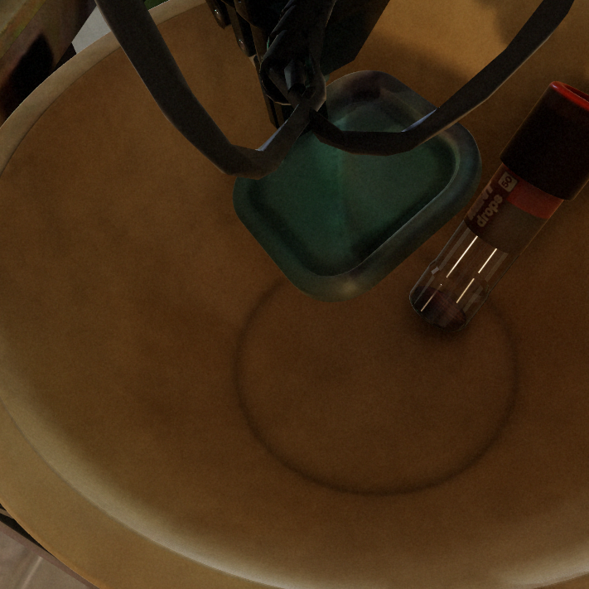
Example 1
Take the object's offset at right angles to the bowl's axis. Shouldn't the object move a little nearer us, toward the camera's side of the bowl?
Yes
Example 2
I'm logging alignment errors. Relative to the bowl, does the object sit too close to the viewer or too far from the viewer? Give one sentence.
It sits too far from the viewer.
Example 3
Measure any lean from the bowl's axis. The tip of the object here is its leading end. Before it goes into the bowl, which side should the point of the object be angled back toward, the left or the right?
It should be angled back toward the left.
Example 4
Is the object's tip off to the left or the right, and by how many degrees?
The right, 18°
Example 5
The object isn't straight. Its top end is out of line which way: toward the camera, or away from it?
toward
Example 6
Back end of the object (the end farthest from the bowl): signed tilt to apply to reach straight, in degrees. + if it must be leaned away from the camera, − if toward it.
12°
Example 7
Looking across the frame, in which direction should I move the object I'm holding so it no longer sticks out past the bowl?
To the right.
